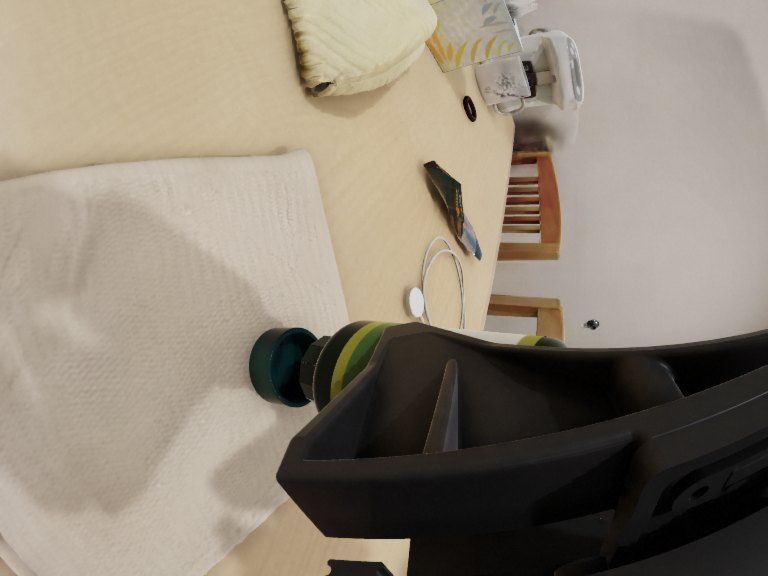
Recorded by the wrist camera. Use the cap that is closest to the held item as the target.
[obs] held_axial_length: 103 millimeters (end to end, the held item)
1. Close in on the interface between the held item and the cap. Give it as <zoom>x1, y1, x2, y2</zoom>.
<zoom>240, 290, 390, 440</zoom>
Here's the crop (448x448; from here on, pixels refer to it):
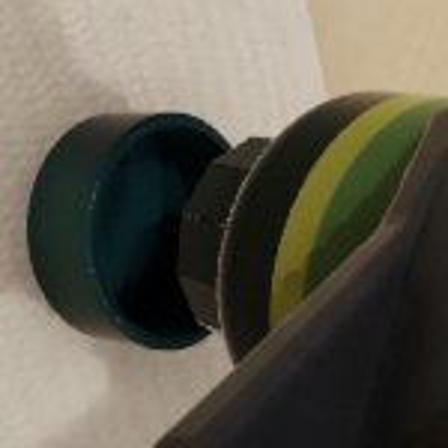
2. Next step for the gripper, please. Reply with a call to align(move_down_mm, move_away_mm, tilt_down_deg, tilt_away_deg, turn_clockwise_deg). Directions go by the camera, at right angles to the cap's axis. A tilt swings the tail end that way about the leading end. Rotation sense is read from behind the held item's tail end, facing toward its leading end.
align(-0.2, -2.2, -7, 8, 0)
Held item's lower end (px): [263, 241]
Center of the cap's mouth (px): [177, 232]
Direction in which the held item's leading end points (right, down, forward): [-0.76, -0.02, 0.65]
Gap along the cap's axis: 16 mm
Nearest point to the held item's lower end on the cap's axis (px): [253, 239]
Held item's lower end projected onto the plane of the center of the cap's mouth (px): [187, 234]
